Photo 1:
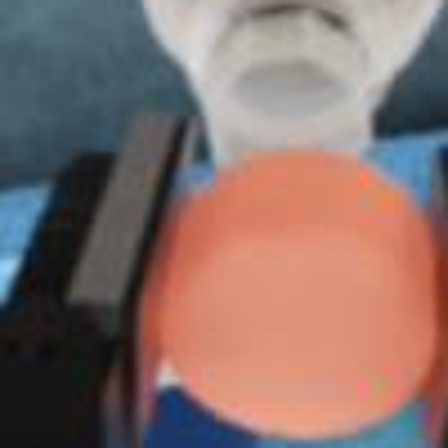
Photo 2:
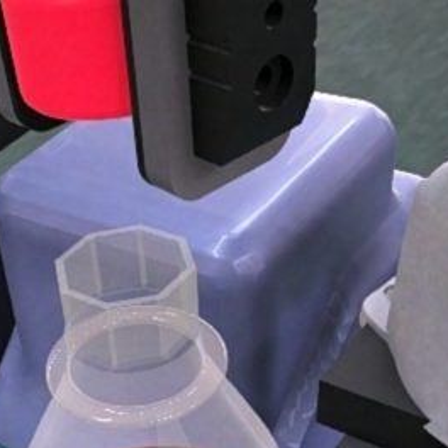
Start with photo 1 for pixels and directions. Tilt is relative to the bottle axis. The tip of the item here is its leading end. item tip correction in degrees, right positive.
-4

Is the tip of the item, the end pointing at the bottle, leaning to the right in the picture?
Yes

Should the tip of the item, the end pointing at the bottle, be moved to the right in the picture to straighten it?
No

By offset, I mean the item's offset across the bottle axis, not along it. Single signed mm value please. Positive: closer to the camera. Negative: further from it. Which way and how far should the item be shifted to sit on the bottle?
-2

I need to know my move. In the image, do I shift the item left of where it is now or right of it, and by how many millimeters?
Left of it, 2 mm

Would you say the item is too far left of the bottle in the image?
No

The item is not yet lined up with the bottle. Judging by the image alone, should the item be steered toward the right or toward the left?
Toward the left
